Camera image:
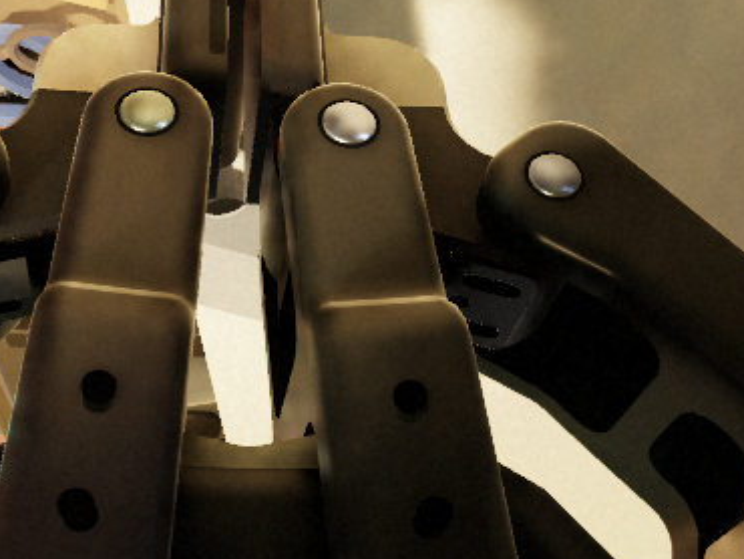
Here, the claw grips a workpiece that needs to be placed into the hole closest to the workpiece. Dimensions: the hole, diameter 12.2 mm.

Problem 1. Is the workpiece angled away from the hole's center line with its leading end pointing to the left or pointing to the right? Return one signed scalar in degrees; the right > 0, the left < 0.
-10
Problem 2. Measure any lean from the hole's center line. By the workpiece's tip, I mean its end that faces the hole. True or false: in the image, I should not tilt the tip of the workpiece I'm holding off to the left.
True
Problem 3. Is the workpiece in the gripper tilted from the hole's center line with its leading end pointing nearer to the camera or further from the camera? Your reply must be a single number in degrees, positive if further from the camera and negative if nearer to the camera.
-12
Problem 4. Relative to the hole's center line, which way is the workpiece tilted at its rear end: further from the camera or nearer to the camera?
further
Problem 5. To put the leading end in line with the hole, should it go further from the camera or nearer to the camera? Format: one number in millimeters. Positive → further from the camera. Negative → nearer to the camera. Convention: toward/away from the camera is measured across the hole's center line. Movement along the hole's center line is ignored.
0.2
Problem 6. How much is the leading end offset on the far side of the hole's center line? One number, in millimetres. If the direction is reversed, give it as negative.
-0.2
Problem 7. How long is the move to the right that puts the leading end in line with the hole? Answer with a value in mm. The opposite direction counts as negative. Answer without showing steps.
0.4
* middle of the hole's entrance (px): [217, 180]
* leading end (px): [214, 177]
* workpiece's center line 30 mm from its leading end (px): [226, 46]
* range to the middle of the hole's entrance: 17.3 cm
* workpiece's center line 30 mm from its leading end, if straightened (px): [196, 86]
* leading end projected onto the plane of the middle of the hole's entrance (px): [215, 181]
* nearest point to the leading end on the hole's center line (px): [217, 175]
